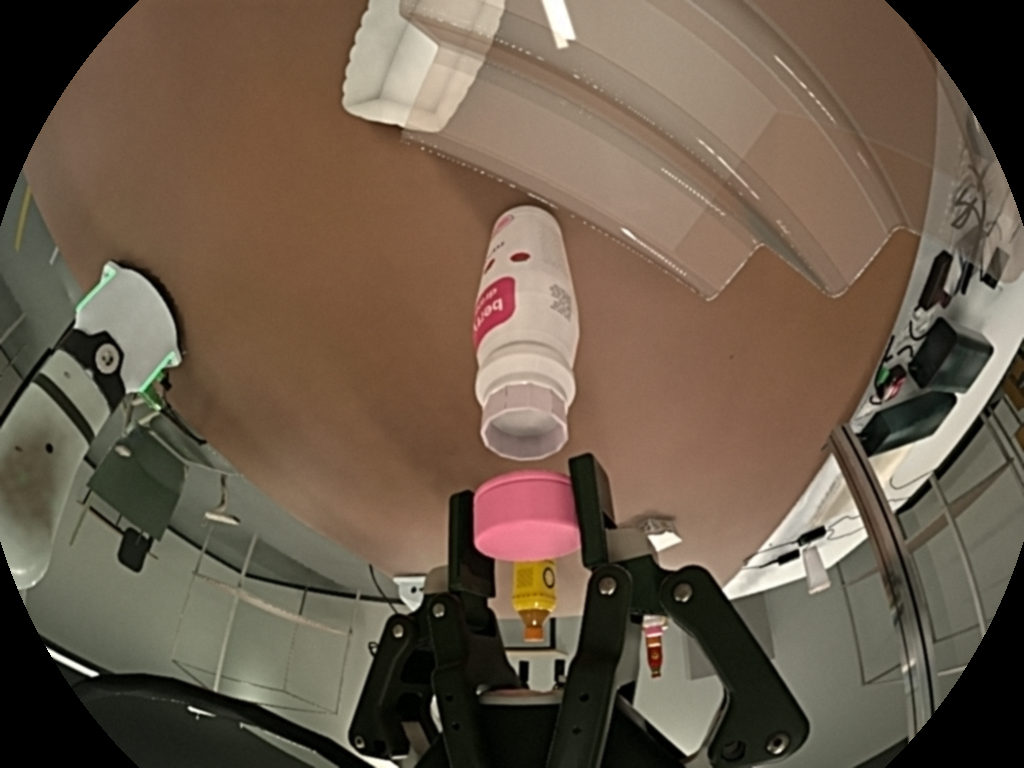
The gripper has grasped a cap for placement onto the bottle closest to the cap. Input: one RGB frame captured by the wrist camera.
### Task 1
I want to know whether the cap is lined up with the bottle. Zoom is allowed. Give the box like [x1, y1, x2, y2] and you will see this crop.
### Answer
[480, 380, 680, 580]
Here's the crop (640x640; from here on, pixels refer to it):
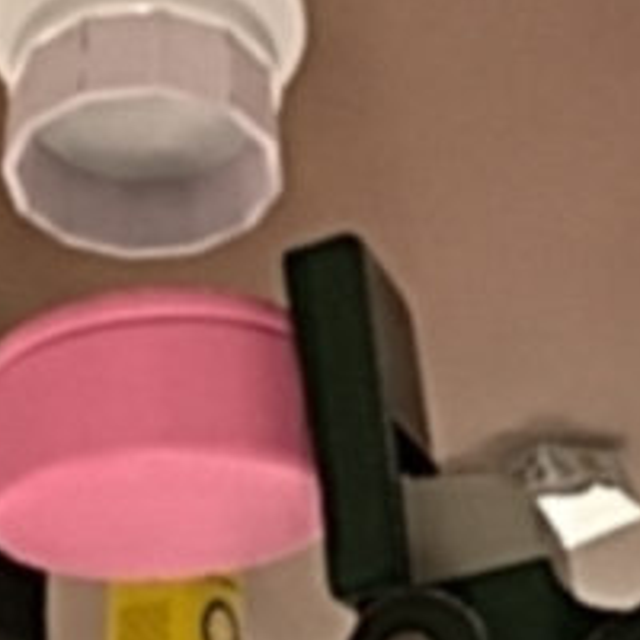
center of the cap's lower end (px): (155,373)
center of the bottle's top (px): (142,179)
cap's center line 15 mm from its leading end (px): (164,494)
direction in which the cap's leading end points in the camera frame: [-0.04, -0.70, 0.71]
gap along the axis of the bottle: 2.29 cm
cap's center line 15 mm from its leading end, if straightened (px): (154,494)
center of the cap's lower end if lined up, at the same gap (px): (139,344)
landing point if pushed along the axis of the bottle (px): (157,212)
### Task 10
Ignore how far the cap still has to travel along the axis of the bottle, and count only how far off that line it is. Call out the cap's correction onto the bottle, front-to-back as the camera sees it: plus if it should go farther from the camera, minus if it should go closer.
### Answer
-6.9 mm
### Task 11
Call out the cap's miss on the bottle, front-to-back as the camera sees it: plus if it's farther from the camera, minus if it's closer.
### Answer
+6.9 mm
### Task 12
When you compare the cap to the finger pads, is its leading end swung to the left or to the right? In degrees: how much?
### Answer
0°
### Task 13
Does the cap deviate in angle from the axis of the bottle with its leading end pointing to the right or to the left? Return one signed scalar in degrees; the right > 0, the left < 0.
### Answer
-4
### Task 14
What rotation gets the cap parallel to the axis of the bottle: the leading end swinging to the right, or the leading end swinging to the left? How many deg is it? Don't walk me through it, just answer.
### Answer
right, 4°
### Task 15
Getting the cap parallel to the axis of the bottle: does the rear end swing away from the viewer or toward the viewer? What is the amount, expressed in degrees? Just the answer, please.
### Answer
toward, 1°
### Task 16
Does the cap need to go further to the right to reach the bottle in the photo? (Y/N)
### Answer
N
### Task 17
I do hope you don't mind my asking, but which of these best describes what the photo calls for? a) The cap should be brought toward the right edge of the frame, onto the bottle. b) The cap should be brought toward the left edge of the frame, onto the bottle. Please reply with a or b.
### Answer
b
